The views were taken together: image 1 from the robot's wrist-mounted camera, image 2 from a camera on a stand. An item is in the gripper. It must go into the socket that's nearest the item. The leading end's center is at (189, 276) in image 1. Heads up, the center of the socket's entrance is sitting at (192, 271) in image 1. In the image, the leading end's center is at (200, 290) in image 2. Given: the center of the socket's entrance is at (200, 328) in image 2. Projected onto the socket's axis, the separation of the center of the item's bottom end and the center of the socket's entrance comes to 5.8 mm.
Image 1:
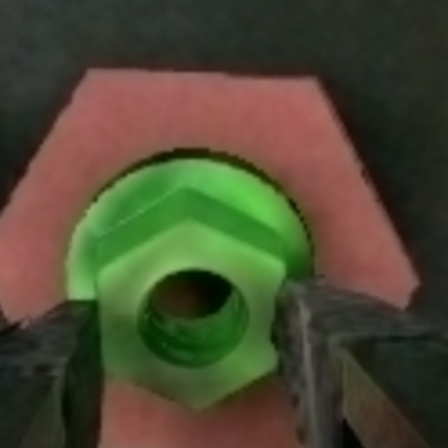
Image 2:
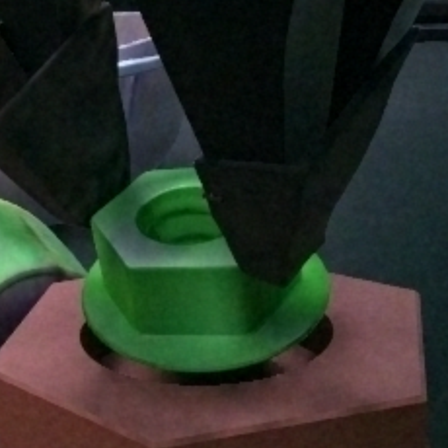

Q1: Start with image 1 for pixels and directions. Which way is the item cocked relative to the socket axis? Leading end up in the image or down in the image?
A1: up

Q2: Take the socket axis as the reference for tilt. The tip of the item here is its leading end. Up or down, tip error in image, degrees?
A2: Up 15°
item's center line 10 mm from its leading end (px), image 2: (191, 233)

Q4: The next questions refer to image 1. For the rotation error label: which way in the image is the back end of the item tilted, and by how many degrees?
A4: Right, 9°

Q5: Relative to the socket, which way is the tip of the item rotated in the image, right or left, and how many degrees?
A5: Left, 9 degrees
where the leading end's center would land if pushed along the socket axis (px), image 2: (204, 328)
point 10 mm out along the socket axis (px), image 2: (194, 262)
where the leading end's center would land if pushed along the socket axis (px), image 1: (195, 270)
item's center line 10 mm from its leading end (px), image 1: (192, 307)

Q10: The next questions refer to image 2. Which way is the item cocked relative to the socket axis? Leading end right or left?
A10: right
